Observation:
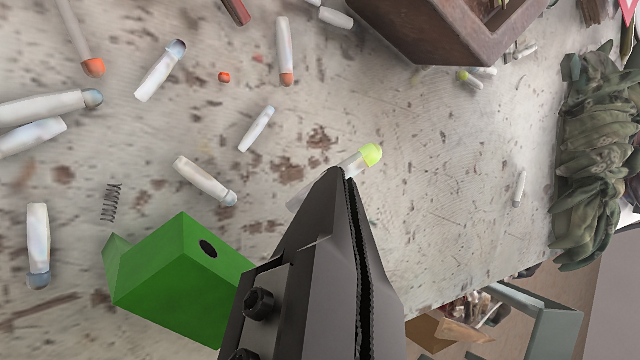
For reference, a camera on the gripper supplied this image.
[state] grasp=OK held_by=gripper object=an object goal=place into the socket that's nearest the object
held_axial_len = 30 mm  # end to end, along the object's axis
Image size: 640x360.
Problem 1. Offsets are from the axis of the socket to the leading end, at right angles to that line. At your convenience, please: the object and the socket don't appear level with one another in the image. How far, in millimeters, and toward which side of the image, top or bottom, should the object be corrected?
Toward the top, 4.2 mm

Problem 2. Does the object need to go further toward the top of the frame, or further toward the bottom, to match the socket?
Further toward the top

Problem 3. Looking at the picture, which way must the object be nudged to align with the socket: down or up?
Up

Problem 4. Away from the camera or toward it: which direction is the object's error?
Toward the camera.
